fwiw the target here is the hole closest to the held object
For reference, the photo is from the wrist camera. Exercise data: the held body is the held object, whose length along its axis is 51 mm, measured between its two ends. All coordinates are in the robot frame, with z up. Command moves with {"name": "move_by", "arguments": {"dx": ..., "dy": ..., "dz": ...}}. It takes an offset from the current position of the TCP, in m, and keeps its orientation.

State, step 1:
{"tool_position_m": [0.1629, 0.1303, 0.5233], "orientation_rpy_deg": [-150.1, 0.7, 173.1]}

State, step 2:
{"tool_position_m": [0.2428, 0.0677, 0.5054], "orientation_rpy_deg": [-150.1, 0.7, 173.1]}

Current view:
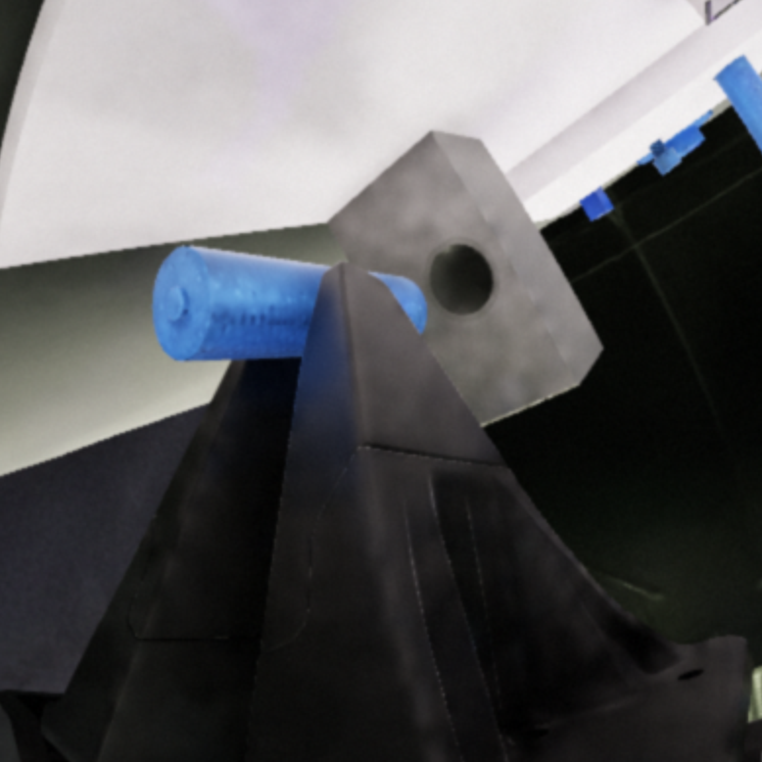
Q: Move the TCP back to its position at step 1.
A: {"name": "move_by", "arguments": {"dx": -0.0799, "dy": 0.0626, "dz": 0.0179}}
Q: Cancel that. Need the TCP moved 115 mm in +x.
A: {"name": "move_by", "arguments": {"dx": 0.1150, "dy": 0.0000, "dz": 0.0000}}
